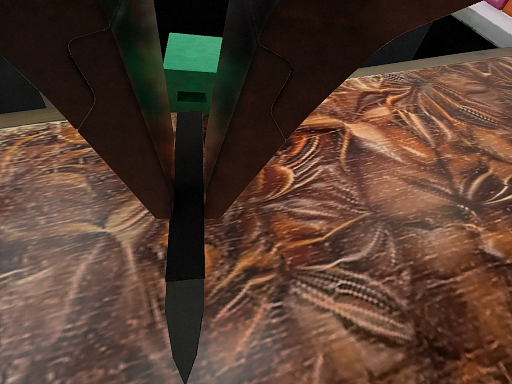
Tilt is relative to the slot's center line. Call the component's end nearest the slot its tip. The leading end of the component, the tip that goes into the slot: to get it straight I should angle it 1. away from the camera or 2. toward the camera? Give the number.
1

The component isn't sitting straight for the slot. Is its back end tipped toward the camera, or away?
Away

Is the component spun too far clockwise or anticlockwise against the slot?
anticlockwise

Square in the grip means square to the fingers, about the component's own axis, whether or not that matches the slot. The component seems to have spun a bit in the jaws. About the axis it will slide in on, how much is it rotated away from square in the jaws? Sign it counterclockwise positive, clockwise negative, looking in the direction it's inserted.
9°

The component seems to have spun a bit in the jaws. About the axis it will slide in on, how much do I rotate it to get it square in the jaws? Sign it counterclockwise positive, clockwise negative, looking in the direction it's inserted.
-9°

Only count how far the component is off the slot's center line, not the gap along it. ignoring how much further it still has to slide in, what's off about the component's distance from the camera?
it's too far

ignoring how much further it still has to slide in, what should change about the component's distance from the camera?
make it closer

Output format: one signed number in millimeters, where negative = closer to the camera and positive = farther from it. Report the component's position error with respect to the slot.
2.6
